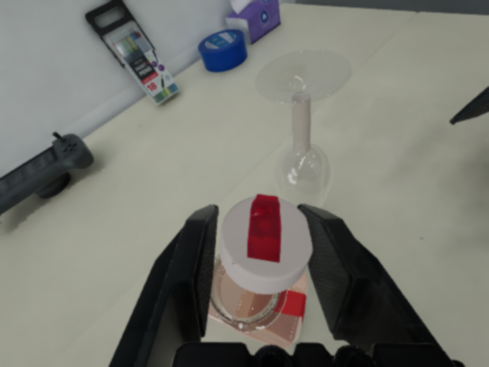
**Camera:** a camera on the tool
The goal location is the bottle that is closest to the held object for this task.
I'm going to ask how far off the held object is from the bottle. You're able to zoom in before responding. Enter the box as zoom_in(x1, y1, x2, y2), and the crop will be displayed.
zoom_in(140, 147, 360, 367)
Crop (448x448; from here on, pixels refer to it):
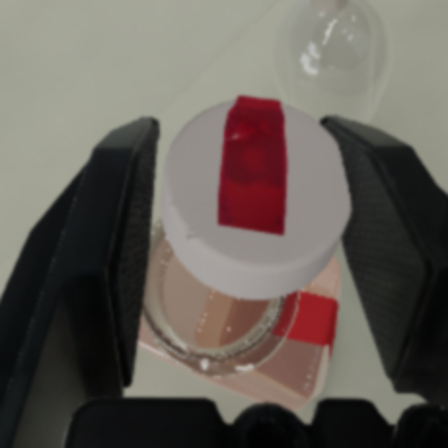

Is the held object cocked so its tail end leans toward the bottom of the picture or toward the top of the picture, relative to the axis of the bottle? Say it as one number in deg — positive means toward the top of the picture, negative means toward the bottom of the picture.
4.9

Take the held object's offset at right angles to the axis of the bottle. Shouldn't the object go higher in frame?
No

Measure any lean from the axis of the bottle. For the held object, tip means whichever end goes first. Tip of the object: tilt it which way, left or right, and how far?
14.2° to the right
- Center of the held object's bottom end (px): [251, 202]
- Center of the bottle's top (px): [206, 268]
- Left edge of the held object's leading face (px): [161, 199]
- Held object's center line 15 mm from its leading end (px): [258, 170]
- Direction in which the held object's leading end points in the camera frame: [-0.03, 0.64, 0.76]
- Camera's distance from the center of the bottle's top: 11.4 cm
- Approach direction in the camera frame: [0.22, 0.56, 0.80]
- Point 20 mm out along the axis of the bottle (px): [183, 246]
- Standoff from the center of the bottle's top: 10.2 mm
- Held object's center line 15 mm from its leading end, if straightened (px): [240, 177]
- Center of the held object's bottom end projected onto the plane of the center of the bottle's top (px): [257, 216]
